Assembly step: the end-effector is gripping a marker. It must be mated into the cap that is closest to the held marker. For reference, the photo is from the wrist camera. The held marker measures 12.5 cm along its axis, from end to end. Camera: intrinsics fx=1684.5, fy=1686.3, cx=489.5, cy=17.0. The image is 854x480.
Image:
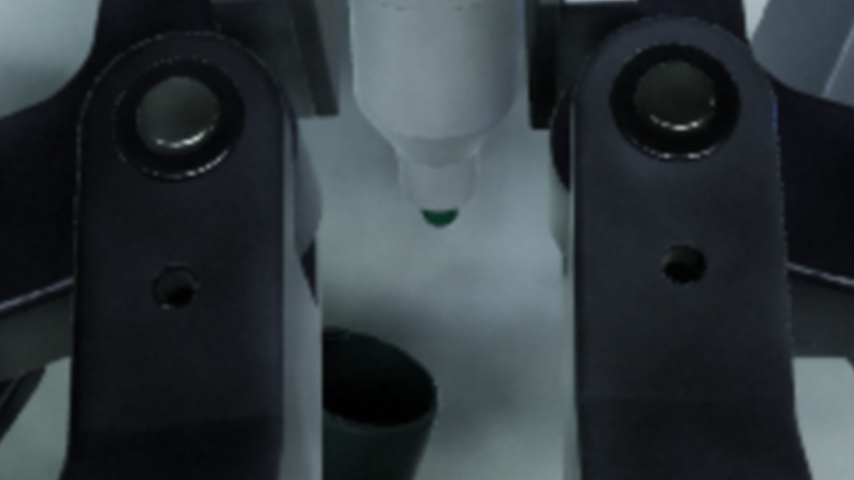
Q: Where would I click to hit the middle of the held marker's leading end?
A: [440, 221]

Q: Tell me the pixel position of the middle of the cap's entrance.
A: [360, 378]

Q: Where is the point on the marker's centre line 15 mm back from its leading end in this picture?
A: [437, 97]

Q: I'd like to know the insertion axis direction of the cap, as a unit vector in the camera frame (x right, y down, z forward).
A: [-0.31, 0.89, 0.34]

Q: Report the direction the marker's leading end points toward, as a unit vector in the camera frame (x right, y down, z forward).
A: [0.00, 0.83, 0.56]

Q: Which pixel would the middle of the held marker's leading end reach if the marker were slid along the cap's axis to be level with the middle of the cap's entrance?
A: [388, 372]

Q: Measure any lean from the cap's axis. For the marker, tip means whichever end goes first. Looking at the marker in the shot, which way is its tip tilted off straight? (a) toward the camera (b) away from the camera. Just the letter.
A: b

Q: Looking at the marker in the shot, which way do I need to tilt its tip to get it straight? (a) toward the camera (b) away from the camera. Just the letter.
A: a

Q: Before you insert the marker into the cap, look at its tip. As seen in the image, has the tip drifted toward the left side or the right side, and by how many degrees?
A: The right side, 16 degrees

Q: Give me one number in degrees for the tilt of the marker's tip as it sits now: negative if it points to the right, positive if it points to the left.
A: -16°

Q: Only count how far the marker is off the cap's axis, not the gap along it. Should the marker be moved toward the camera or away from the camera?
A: toward the camera
